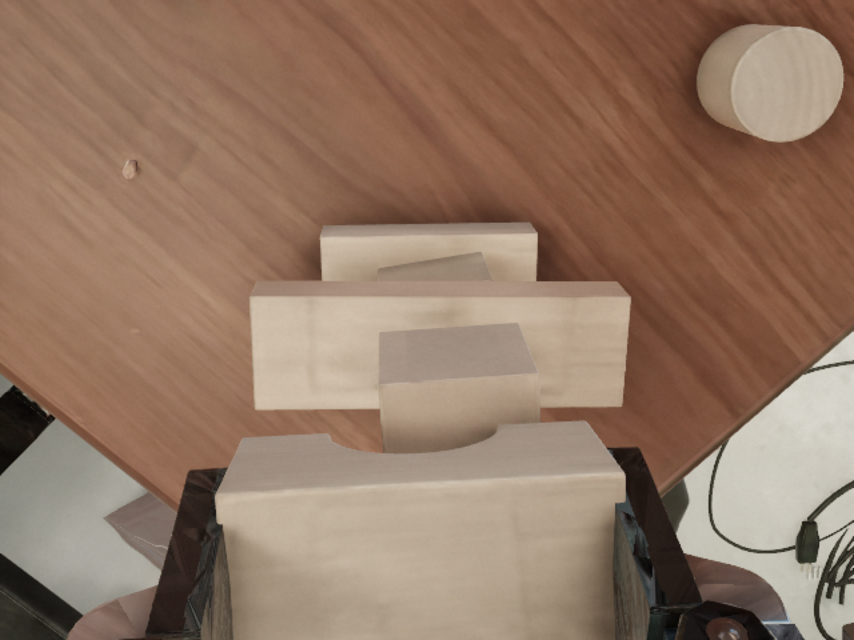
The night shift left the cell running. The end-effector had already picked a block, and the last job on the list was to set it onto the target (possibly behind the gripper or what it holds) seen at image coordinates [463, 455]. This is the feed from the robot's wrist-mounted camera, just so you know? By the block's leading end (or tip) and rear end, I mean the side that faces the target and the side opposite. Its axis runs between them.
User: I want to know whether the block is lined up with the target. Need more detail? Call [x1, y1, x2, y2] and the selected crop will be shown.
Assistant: [130, 110, 660, 640]
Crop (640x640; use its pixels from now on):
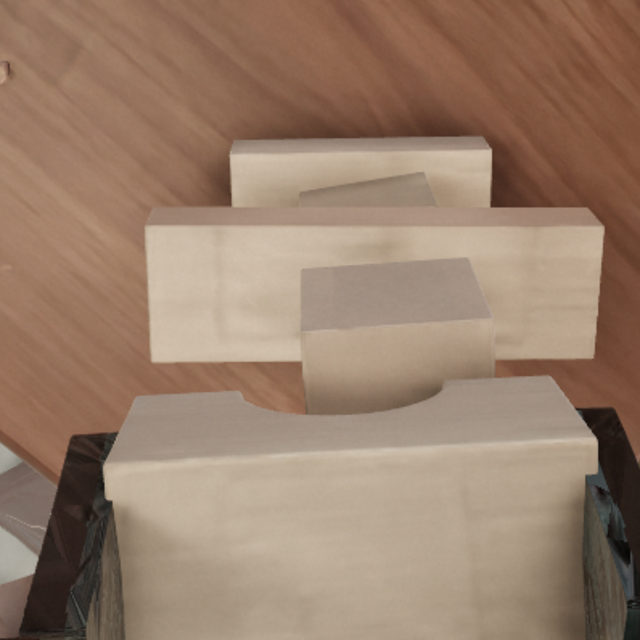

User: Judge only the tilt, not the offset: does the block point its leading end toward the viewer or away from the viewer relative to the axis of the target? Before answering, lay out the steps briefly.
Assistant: Leading end at [348, 478]
20 mm back along its center line: [353, 535]
If it were straight, that would be at [353, 552]
The difference has a component of 16.8 px toward the viewer
At about 6.63 px/mm, that's 16.8 / 6.63 = 2.5 mm
Its rear end leans asin(2.5 / 20) = 7° that way, so its leading end points away from the viewer
=> Away

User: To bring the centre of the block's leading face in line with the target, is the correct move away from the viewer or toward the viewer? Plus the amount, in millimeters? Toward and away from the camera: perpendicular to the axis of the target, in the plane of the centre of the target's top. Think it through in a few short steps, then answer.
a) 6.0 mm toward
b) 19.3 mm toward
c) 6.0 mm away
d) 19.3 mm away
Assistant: Leading end at [348, 478], target at [402, 417]
Gap along the axis ≈ 5.8 mm
Pushed straight on, it lands at [347, 459]
Its miss has a component of 35.6 px away from the viewer
Scale that way ≈ 5.93 px/mm
Offset = 35.6 / 5.93 = 6.0 mm
=> a

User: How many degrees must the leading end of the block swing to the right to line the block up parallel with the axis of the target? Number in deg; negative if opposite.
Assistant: 1

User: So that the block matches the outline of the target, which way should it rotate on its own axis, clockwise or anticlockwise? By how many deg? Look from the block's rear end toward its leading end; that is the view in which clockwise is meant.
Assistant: 1 degree anticlockwise
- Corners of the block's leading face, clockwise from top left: [134, 394], [552, 373], [553, 558], [148, 581]
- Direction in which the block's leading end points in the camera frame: [-0.04, -0.19, 0.98]
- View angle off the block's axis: 22 degrees
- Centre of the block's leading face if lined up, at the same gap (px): [405, 434]
